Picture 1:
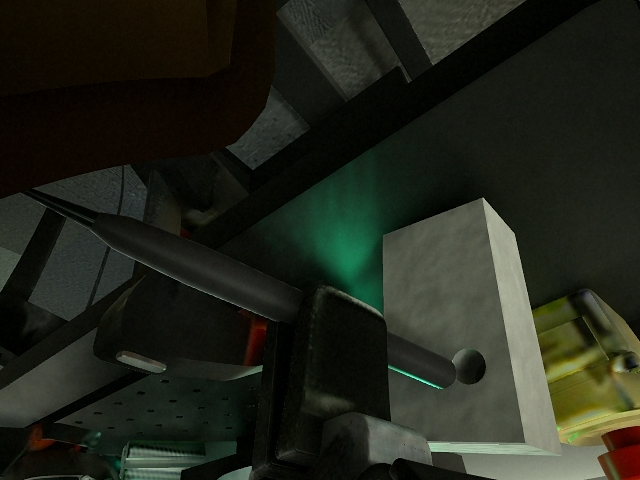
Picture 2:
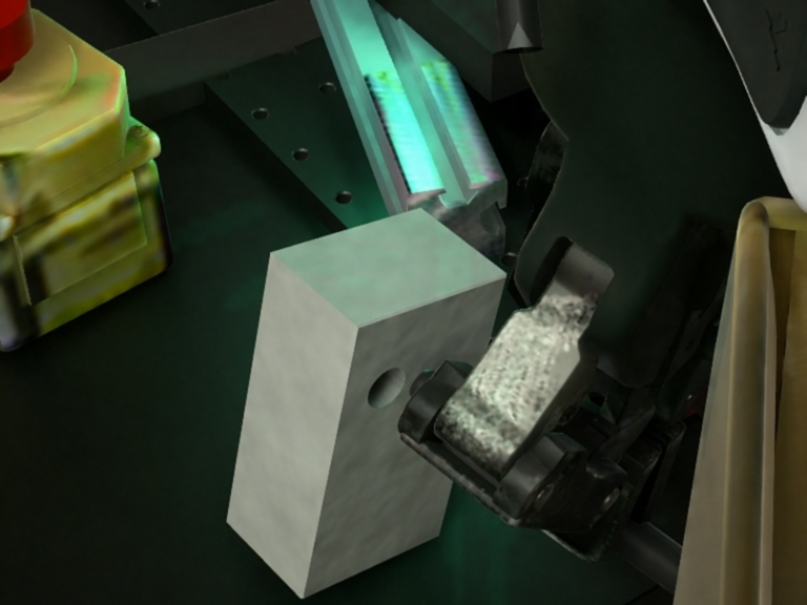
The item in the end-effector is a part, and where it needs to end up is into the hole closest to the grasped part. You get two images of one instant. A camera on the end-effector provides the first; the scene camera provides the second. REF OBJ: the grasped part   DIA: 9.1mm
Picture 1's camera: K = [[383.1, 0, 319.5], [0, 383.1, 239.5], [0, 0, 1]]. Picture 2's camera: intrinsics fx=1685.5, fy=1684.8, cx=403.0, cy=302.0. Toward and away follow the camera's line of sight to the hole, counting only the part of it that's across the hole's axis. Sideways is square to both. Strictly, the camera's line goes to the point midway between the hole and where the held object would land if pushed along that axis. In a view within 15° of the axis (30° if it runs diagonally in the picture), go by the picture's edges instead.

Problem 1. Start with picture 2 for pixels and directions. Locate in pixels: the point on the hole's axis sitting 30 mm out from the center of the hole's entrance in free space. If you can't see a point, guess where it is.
(475, 465)

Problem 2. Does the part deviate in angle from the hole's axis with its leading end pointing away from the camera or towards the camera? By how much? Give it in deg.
12° towards

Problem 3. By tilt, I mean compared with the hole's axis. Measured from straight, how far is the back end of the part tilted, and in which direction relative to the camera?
12°, away from the camera

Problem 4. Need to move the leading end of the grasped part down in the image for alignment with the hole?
yes

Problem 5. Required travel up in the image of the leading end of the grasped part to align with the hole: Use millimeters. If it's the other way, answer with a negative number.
-6

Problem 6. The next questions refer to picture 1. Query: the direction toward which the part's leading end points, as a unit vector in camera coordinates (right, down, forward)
[0.80, 0.43, 0.40]

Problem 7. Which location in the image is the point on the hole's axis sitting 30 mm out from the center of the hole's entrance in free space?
(416, 339)

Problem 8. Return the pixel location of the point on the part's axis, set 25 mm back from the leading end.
(387, 348)

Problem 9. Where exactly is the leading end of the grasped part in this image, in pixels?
(447, 375)

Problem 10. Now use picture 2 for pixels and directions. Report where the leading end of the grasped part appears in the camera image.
(419, 382)

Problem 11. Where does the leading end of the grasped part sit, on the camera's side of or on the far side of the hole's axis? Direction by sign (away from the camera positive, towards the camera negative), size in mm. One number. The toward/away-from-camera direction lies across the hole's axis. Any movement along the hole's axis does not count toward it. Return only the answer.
1

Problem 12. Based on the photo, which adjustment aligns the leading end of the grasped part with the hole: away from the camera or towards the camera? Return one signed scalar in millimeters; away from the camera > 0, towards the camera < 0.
-1

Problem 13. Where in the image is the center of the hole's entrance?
(386, 388)

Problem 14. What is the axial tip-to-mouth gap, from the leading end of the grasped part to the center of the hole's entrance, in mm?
5

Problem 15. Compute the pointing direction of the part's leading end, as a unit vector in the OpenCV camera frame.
[-0.76, -0.54, 0.37]

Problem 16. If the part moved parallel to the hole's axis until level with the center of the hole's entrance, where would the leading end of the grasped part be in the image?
(404, 370)

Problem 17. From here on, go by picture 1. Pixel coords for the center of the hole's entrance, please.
(468, 366)

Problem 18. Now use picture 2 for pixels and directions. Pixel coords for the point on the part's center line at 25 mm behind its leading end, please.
(506, 446)

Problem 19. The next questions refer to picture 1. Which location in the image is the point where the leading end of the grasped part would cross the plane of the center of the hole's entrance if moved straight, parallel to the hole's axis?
(455, 378)

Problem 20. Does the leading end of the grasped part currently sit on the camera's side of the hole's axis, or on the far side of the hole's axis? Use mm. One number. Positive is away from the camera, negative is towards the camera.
2

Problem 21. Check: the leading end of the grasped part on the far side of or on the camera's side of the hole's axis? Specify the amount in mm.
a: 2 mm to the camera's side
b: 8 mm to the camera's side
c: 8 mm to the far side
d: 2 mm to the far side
d
